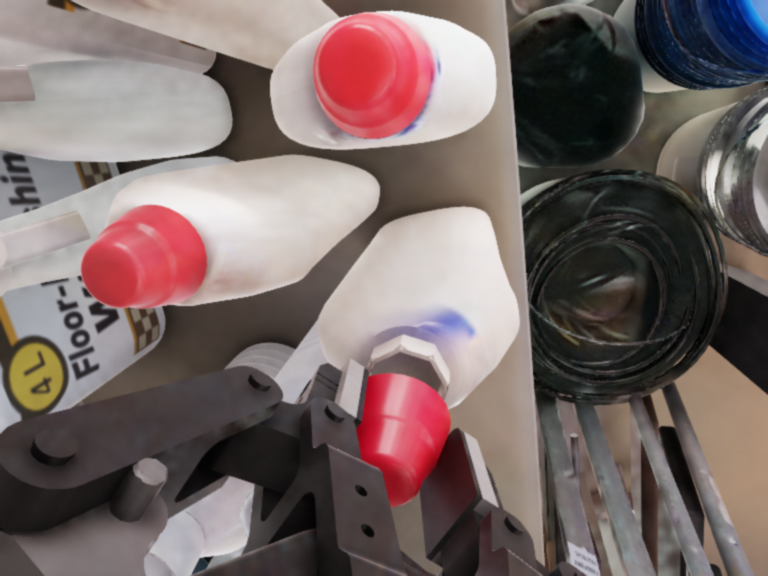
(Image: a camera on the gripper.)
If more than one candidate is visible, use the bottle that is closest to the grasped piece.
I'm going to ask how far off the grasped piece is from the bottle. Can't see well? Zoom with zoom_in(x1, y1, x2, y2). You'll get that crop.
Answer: zoom_in(340, 320, 520, 500)
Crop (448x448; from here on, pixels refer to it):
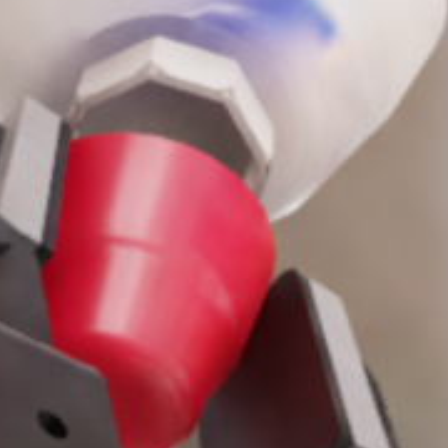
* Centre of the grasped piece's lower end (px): [138, 239]
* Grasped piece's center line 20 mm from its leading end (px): [113, 356]
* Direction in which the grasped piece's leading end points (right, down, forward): [0.16, -0.46, 0.87]
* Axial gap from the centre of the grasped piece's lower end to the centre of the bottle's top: 4.8 mm
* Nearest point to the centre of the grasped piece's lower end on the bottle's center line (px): [156, 190]
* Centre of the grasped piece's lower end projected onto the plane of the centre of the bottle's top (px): [142, 221]

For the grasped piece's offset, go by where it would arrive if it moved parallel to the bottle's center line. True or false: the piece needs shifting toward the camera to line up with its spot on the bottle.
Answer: True

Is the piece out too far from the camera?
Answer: Yes

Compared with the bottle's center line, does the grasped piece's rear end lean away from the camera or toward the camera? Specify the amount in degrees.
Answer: Away, 11.2°

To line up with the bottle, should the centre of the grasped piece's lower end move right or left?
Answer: Right

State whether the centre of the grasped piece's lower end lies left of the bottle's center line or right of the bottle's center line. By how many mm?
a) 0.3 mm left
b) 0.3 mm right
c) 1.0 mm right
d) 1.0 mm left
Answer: d
